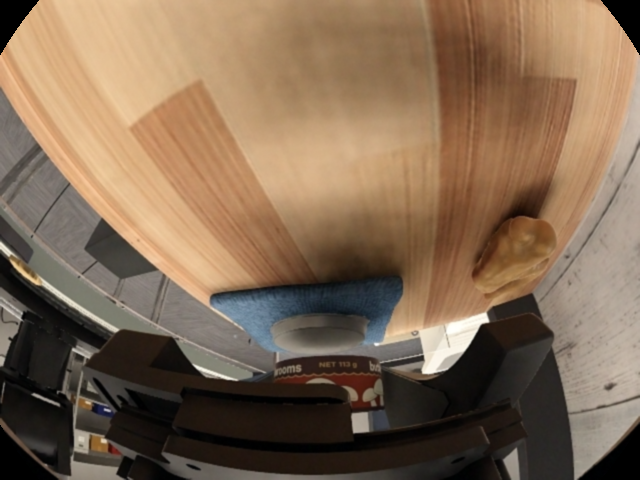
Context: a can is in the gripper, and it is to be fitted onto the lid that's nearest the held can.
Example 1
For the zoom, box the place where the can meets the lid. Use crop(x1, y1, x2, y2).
crop(230, 230, 440, 440)
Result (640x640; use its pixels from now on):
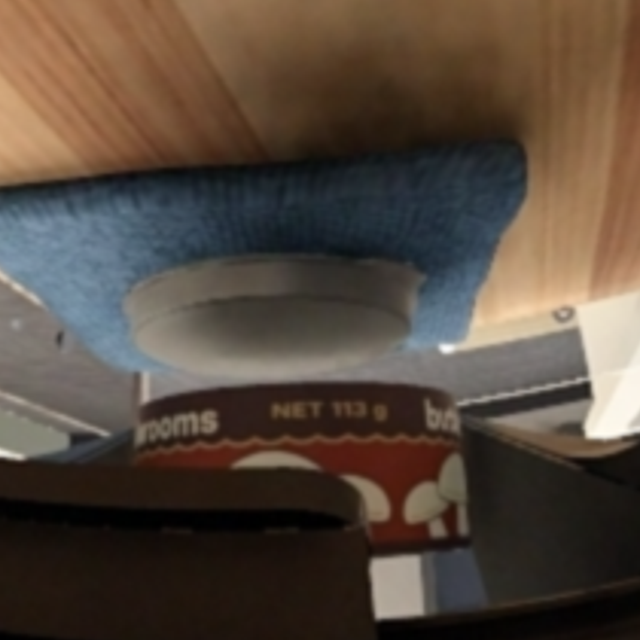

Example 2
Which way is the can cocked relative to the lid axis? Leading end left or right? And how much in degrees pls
Right, 1°

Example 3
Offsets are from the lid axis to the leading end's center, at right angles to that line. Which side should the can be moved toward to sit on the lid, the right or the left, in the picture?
left

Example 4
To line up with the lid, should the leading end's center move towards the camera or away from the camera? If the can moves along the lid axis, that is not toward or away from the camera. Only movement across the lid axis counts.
Away
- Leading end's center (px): [297, 418]
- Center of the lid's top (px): [271, 344]
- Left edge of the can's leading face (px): [138, 418]
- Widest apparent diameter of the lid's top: 282 px
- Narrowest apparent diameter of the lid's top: 81 px
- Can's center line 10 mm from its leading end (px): [298, 465]
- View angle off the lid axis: 73°
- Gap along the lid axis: 18.7 mm
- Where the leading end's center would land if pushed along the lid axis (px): [292, 334]
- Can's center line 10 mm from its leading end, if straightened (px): [299, 464]
